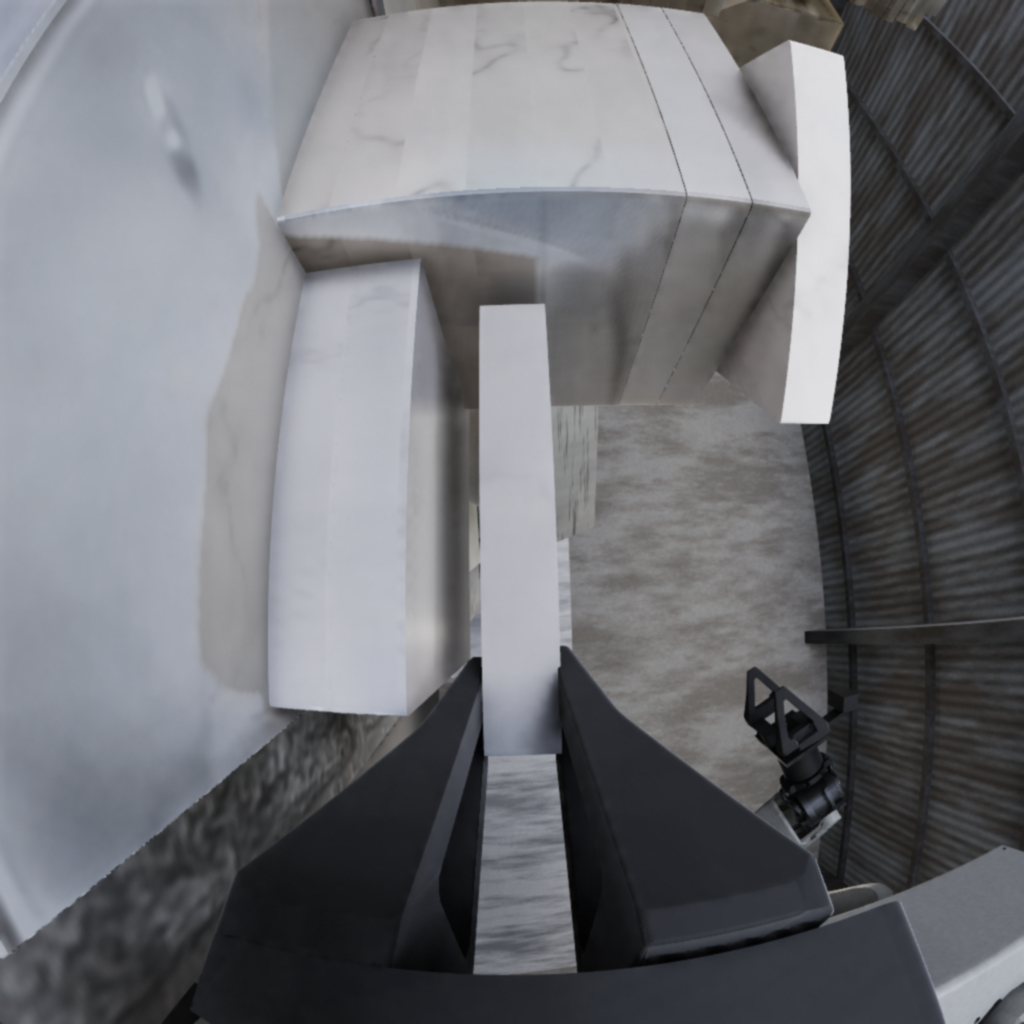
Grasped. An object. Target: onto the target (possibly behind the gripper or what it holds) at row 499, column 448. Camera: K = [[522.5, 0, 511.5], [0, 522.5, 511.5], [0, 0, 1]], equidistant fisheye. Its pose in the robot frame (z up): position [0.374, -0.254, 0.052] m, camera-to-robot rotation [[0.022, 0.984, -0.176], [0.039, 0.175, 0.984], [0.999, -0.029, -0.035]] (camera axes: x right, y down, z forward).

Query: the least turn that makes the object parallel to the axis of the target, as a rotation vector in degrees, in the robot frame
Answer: [1, 0, 0]
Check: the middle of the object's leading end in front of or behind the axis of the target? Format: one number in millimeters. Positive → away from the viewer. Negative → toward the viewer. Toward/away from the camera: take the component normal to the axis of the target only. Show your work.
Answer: Leading end at (494, 537), target at (448, 499)
Gap along the axis ≈ 12.1 mm
Pushed straight on, it lands at (452, 538)
Its miss has a component of 2.8 px away from the viewer
Scale that way ≈ 0.53 px/mm
Offset = 2.8 / 0.53 = 5.3 mm
So: 5.3
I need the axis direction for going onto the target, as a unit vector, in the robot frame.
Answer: [0.00, 0.00, -1.00]
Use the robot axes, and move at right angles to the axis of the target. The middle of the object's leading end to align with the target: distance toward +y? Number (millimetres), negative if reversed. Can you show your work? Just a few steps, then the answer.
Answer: Move toward the bottom of the picture ≈ -11.2 mm, along [0.99, 0.17, 0.00]
Move away from the viewer ≈ -5.4 mm, along [-0.17, 0.99, 0.00]
y: -11.2 × 0.17 + -5.4 × 0.99 = -7.2 mm
So: -7.2
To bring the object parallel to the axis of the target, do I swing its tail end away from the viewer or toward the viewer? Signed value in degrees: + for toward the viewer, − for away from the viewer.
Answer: 1
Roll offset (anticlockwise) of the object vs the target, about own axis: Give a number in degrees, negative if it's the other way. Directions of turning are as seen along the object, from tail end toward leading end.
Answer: -1
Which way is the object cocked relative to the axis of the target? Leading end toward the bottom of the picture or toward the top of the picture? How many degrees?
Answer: 0°
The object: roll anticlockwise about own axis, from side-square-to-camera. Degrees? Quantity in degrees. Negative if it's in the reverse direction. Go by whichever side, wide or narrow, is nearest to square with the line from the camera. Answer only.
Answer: -8
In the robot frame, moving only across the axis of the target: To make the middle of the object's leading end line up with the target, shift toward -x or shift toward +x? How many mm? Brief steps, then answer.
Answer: Move toward the bottom of the picture ≈ -11.2 mm, along [0.99, 0.17, 0.00]
Move away from the viewer ≈ -5.4 mm, along [-0.17, 0.99, 0.00]
x: -11.2 × 0.99 + -5.4 × -0.17 = -10.2 mm
So: -x, 10.2 mm
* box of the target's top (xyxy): [408, 235, 472, 719]
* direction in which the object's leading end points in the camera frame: [-1.00, 0.03, 0.02]
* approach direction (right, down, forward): [-1.00, 0.03, 0.03]
